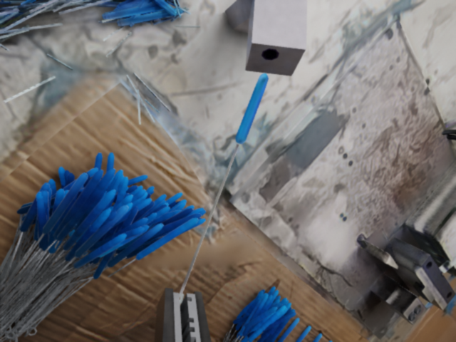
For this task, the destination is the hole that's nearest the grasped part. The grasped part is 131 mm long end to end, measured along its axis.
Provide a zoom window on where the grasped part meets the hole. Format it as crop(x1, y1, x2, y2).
crop(210, 30, 310, 130)
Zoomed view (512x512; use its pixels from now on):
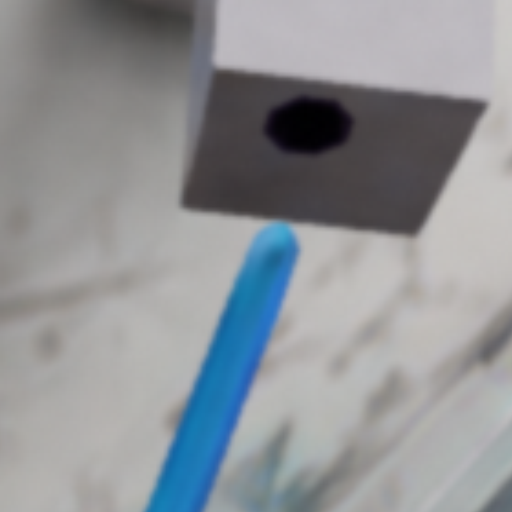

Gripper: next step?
Swing the grasped part's rear end 16 degrees to the right, pivoting on its leading end. Shift the grasped part 0.22 cm to the right and 0.16 cm toward the viewer. Then push it straight in.

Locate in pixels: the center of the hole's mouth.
x=308, y=126

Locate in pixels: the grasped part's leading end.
x=282, y=229

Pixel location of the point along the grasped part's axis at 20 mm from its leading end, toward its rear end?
x=223, y=383

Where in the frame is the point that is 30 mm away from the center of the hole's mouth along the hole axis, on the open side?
x=295, y=369

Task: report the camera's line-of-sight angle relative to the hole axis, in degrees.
53

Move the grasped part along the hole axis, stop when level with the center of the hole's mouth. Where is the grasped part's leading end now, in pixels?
x=288, y=135

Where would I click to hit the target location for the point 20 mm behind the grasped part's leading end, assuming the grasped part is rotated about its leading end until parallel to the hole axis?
x=273, y=393

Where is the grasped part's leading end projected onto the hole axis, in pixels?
x=303, y=221
